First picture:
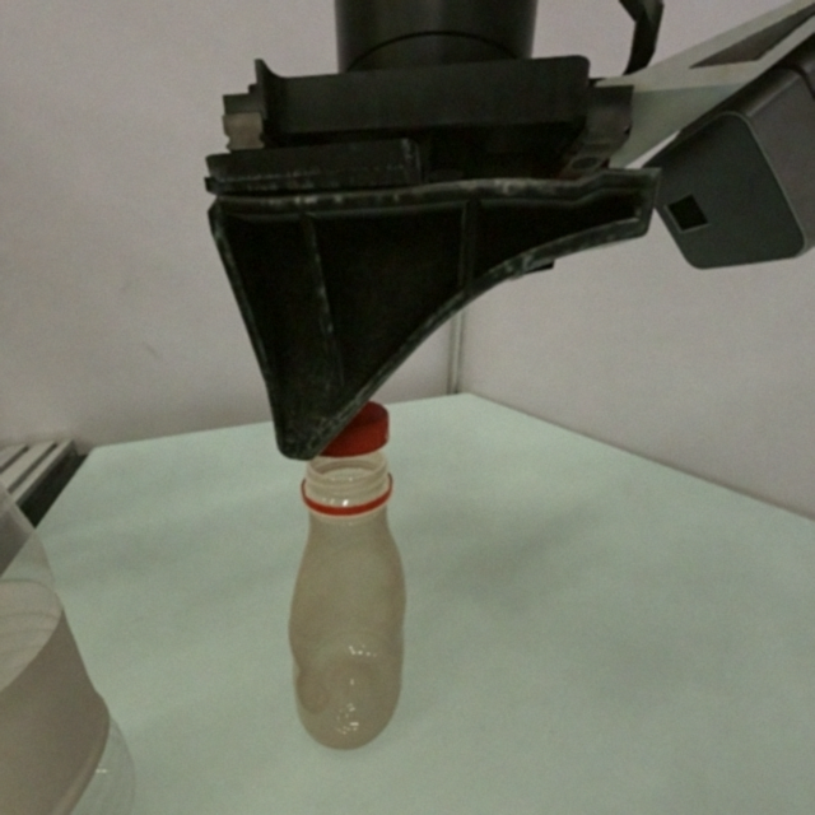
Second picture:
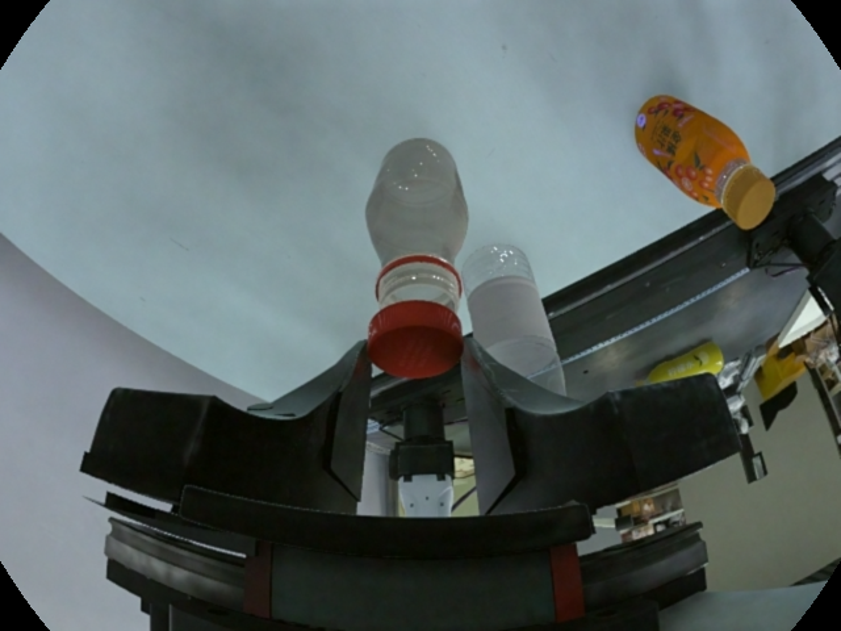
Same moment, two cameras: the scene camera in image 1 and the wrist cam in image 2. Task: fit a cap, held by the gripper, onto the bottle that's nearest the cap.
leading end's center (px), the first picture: (343, 436)
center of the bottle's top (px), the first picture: (347, 459)
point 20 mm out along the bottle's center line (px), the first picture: (346, 415)
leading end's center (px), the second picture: (415, 332)
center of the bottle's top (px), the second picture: (419, 311)
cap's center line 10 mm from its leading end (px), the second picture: (415, 351)
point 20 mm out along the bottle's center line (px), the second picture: (420, 349)
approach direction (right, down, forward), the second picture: [-0.03, -0.77, 0.64]
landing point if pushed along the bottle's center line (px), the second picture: (414, 314)
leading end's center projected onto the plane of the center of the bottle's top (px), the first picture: (343, 456)
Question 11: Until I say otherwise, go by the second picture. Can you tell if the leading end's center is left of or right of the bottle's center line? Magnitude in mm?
2 mm left
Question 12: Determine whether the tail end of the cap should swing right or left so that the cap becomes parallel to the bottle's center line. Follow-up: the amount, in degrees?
0°
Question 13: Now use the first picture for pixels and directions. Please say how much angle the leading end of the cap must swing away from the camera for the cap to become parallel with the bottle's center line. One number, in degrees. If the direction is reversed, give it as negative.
-1
